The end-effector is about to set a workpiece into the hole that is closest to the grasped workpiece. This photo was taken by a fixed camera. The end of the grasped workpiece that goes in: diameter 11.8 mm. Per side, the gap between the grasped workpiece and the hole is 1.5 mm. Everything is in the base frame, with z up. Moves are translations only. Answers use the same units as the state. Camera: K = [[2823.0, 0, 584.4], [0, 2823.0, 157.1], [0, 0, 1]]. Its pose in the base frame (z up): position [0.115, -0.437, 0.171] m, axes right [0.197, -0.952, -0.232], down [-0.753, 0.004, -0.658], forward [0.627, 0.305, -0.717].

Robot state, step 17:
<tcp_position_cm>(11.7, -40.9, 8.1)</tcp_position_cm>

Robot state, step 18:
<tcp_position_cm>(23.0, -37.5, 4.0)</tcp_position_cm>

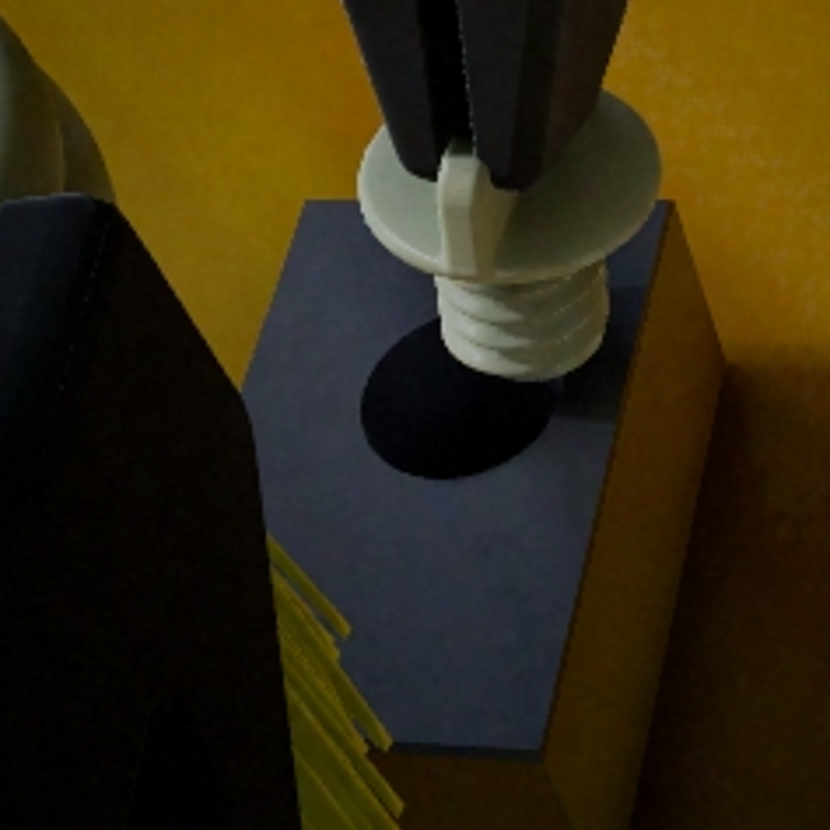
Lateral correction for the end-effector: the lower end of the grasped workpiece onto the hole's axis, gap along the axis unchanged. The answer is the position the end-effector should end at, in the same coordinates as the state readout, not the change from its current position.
(22.7, -37.0, 4.0)
